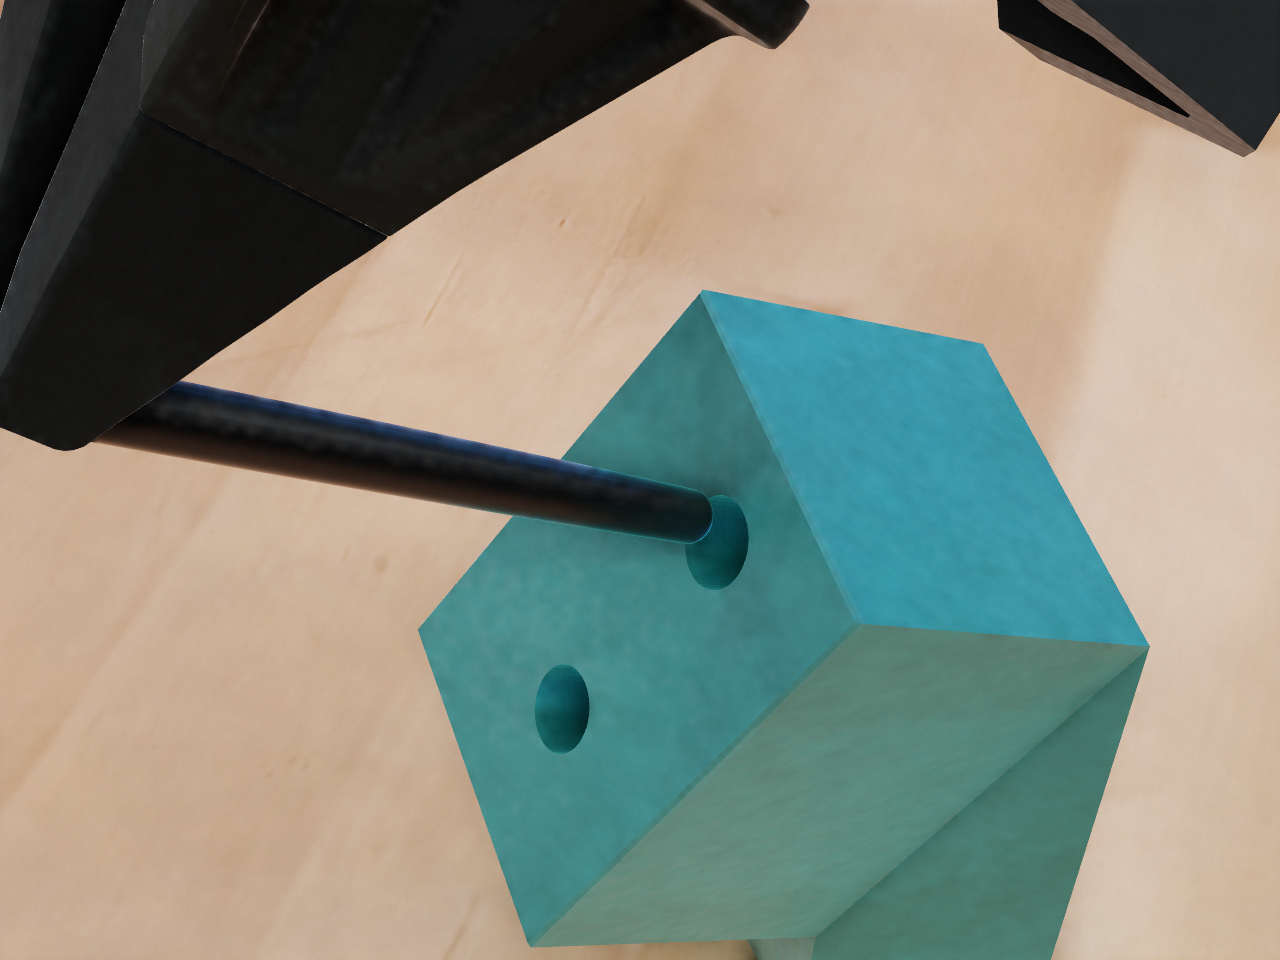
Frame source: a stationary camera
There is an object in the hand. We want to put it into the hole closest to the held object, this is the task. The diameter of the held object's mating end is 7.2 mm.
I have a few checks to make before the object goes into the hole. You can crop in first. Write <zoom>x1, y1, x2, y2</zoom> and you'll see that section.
<zoom>520, 370, 850, 700</zoom>
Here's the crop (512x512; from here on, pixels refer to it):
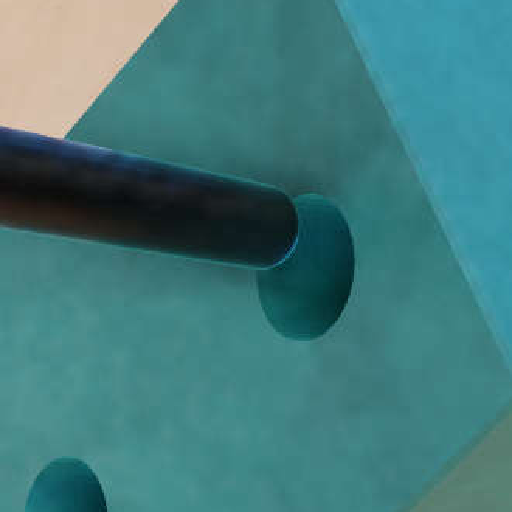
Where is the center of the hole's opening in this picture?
(304, 267)
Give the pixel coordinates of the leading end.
(280, 230)
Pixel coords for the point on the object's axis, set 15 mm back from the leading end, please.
(132, 202)
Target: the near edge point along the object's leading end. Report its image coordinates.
(308, 233)
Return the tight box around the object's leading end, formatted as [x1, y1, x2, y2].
[251, 189, 309, 271]
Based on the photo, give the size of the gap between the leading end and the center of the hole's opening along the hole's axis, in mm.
2.0
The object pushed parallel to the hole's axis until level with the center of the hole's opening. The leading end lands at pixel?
(299, 232)
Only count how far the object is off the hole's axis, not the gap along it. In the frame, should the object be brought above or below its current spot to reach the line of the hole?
Below
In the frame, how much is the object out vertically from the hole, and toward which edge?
2.6 mm, toward the top edge
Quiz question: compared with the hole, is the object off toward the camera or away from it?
Away from it
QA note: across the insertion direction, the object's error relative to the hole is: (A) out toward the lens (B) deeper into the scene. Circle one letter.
B
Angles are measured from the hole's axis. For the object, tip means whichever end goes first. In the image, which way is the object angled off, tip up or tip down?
Tip down
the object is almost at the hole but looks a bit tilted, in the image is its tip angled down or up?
its tip is angled down.
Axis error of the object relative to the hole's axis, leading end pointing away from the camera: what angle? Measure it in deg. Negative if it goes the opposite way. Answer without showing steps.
1.9
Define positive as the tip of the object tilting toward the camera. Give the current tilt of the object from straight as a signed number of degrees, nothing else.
-1.9
